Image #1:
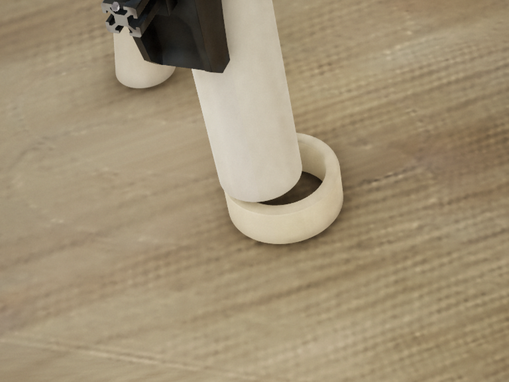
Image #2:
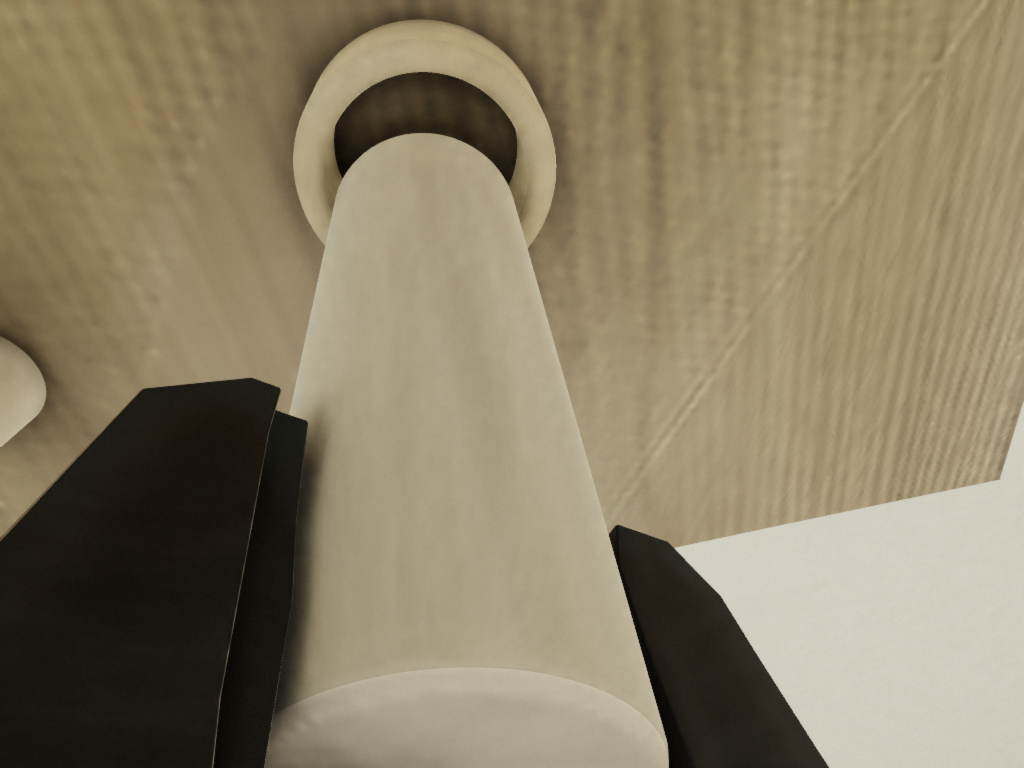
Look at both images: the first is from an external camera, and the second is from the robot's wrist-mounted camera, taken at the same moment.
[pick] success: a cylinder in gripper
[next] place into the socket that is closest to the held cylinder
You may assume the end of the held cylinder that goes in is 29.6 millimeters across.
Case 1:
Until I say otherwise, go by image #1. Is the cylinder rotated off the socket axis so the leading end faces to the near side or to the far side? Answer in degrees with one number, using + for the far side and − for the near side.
-0.5
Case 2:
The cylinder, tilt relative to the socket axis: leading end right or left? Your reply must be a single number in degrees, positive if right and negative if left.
0.9
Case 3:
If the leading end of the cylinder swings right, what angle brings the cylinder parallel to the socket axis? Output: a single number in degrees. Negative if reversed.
-0.9
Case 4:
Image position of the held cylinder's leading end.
(260, 172)
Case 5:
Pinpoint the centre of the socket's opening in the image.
(280, 170)
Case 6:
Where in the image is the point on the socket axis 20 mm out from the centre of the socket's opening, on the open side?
(273, 129)
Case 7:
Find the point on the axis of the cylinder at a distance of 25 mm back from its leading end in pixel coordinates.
(249, 119)
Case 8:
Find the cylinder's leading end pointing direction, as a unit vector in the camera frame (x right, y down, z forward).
[0.15, 0.70, 0.69]
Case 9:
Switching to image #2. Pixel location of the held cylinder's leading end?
(426, 223)
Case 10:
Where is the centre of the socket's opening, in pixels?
(427, 180)
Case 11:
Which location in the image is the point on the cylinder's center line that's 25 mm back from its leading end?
(425, 299)
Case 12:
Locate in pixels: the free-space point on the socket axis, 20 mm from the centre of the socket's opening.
(428, 231)
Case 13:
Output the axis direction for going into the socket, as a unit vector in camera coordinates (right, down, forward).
[-0.10, -0.57, 0.81]
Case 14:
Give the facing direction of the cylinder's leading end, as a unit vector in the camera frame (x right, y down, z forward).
[-0.09, -0.59, 0.81]
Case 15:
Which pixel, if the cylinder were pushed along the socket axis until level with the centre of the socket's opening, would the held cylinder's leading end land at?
(426, 222)
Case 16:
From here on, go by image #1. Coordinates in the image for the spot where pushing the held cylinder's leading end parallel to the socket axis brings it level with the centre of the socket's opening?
(260, 173)
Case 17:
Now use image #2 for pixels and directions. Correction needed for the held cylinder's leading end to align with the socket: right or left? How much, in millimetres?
right, 0.3 mm
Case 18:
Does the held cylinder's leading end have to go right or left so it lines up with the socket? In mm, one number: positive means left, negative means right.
-0.3
